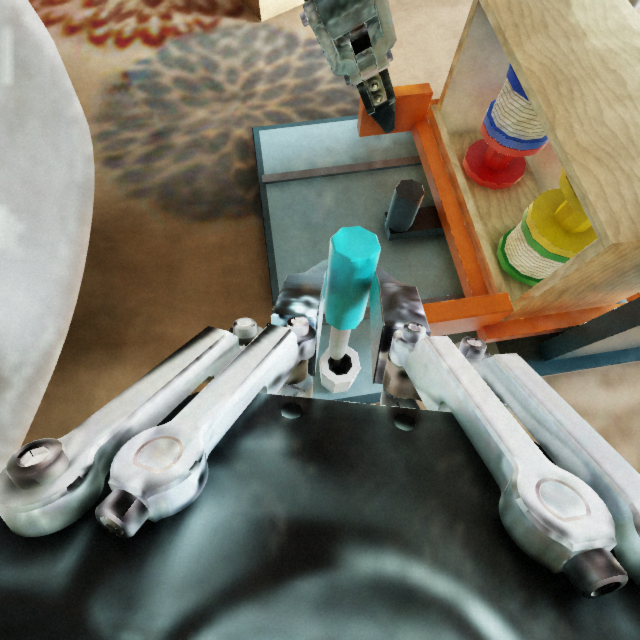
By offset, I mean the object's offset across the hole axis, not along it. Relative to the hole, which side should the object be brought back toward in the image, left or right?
Right

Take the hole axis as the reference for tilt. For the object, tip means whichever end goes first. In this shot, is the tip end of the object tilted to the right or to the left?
It's tilted to the left.

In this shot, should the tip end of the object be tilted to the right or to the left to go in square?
It should be tilted to the right.

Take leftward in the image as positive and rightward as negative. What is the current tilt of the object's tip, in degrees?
2°

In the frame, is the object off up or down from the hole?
up

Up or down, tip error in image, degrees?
Down 14°

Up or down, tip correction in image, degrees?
Up 14°
